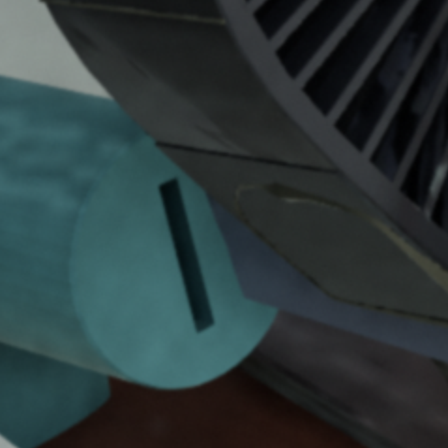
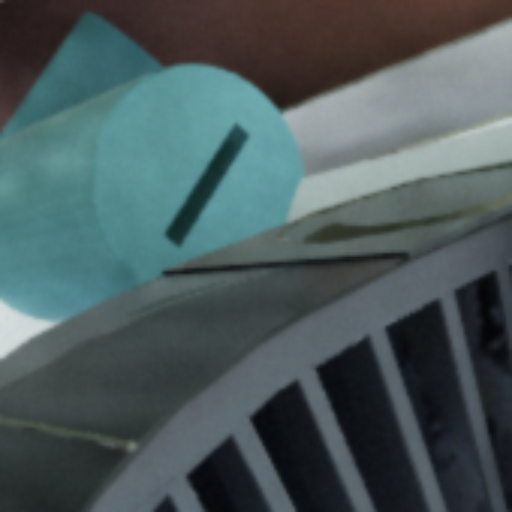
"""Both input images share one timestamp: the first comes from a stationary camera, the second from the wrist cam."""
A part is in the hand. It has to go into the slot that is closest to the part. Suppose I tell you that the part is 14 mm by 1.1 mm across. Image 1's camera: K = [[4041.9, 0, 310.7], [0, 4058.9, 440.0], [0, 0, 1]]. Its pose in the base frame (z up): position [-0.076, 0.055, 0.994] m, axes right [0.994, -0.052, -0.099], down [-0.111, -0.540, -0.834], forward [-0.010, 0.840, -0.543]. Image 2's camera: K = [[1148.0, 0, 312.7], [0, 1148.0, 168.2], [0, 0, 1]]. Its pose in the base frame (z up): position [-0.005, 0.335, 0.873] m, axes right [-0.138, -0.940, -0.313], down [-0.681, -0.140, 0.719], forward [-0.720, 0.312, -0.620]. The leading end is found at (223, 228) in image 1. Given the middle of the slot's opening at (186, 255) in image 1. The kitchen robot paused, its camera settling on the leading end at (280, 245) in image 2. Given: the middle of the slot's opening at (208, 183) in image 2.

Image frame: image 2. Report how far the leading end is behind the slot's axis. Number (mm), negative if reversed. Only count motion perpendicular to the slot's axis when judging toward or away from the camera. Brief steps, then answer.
Image 2: leading end at (280, 245), slot at (208, 183)
Image 1: leading end at (223, 228), slot at (186, 255)
Let g be the gap along the axis, d the offset away from image 2's camera, and s the offset downward in image 2
s ≈ 7.4 mm
In image 2 it looks 5.0 mm out along the axis: 0.53 g + 0.85 d - 0.05 s = 5.0
In image 1 it looks 2.6 mm out along the axis: 0.6 g - 0.1 d - 0.79 s = 2.6
Solving: g = 13.7 mm, d = -2.2 mm
=> -2.2
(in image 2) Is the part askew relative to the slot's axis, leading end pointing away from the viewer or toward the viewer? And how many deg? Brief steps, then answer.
If it were straight, the part would be seen about 35° from end-on
It's seen about 36° from end-on
Its tail end leans 36 - 35 = 1° away from the viewer, so its leading end points toward the viewer
=> Toward, 1°
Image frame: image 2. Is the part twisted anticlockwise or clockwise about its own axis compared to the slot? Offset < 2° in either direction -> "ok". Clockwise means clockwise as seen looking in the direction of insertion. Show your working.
Across its leading end, its midline runs from (253, 313) to (305, 181)
Matched to the slot, that would run from (245, 307) to (312, 187)
So it's rolled about 8° anticlockwise
=> Anticlockwise
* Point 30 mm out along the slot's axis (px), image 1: (386, 307)
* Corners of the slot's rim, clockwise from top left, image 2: (235, 122), (249, 135), (179, 247), (163, 234)
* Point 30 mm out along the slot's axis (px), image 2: (396, 134)
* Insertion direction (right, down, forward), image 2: [-0.59, 0.14, 0.79]
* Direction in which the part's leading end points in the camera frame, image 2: [-0.61, 0.17, 0.78]
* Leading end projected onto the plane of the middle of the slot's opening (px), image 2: (204, 257)
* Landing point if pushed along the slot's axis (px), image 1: (136, 207)
